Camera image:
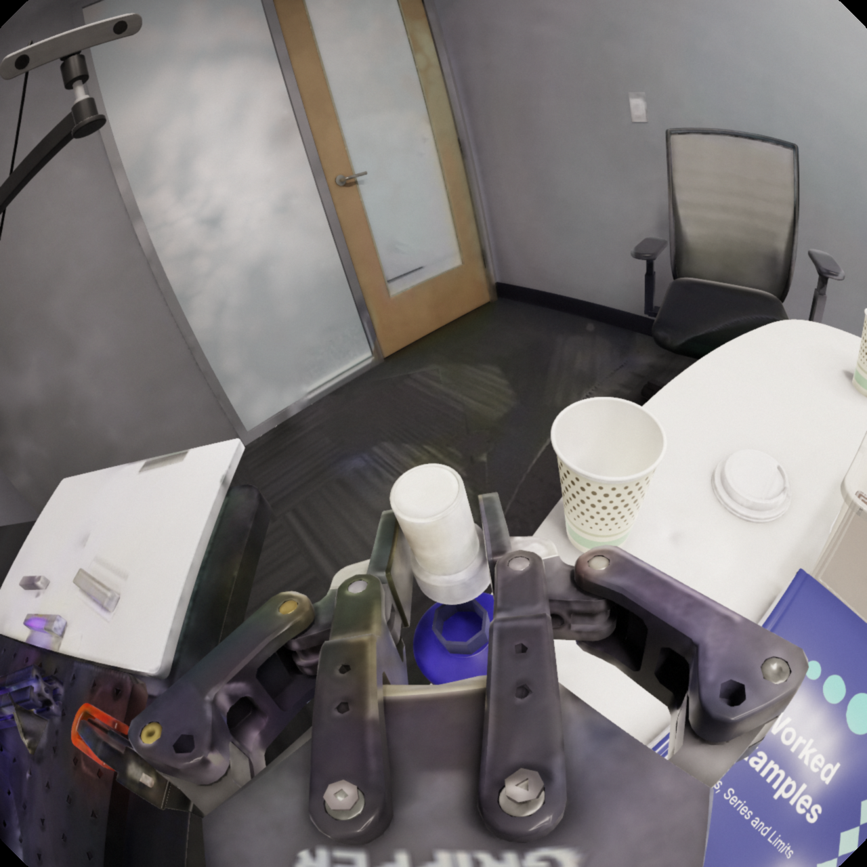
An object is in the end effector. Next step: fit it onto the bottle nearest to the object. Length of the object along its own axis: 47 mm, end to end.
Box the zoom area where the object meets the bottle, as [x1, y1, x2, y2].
[340, 460, 580, 700]
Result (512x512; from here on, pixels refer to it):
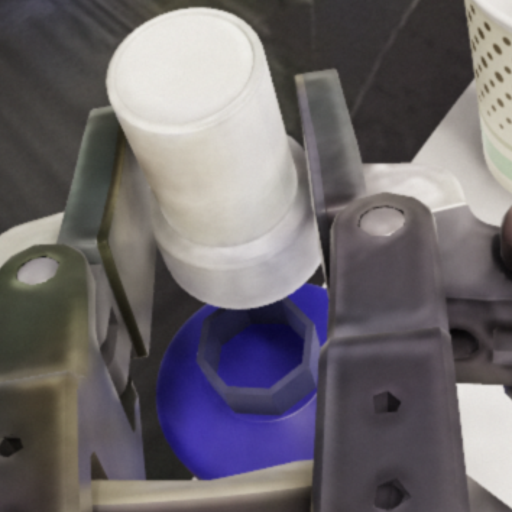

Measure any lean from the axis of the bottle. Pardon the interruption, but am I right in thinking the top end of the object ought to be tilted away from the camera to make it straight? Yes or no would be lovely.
Yes

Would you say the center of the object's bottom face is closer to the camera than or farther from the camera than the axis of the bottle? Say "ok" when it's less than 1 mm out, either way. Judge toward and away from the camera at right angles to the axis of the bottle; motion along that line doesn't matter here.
Farther

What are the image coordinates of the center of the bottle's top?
(254, 342)

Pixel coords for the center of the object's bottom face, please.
(245, 234)

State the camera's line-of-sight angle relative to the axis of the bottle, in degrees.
26°

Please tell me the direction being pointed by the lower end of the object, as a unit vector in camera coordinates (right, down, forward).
[0.21, 0.73, 0.65]

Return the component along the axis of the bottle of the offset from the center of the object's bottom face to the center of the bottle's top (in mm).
25.7 mm

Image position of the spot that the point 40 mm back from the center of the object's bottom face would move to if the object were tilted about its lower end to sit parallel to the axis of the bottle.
(193, 85)

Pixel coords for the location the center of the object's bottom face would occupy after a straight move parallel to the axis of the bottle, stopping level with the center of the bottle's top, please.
(268, 300)

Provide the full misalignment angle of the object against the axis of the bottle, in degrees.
3°
